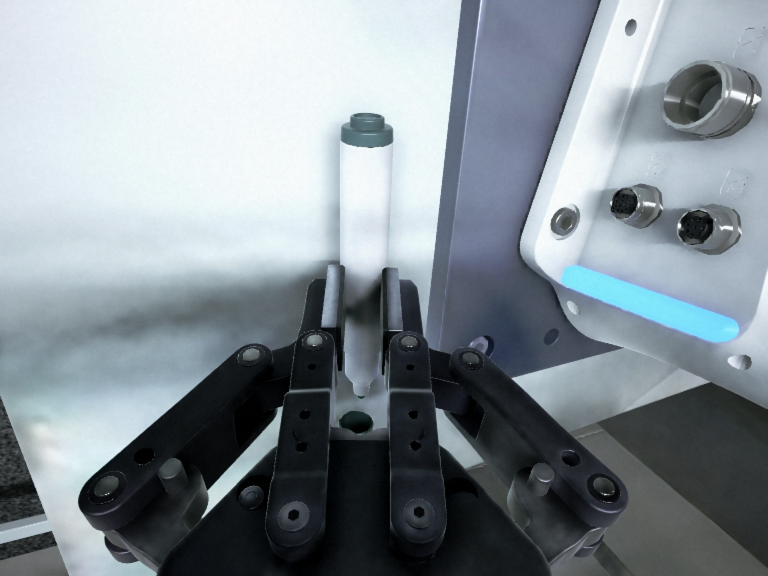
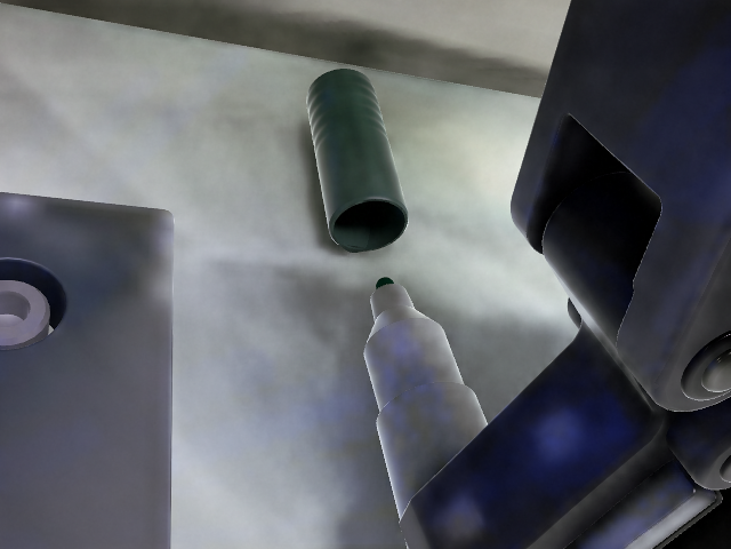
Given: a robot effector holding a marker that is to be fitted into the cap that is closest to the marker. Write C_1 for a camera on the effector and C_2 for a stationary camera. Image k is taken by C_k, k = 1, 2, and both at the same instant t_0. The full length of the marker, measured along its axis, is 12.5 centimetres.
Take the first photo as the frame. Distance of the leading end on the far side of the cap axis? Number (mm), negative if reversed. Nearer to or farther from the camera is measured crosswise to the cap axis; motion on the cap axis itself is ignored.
-2.4
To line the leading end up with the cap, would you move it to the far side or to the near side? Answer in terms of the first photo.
Far side
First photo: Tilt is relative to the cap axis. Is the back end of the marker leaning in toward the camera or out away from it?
toward
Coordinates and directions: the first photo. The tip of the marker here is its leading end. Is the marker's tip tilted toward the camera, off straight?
No.
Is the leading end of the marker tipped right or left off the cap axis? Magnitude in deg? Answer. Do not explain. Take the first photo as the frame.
0°
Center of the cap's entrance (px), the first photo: (356, 422)
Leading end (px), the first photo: (361, 397)
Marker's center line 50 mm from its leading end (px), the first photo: (363, 307)
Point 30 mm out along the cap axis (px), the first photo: (356, 370)
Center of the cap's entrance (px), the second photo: (369, 226)
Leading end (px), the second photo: (383, 280)
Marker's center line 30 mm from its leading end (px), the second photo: (426, 411)
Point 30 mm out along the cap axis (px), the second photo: (396, 346)
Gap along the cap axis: 16.8 mm
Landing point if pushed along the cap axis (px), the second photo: (368, 215)
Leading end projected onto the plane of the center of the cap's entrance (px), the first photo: (360, 425)
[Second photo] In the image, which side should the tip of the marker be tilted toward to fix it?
Right
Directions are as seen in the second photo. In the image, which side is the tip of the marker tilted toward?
Left
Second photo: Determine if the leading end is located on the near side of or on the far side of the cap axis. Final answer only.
Near side
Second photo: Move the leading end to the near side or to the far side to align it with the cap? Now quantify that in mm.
Far side, 3.2 mm
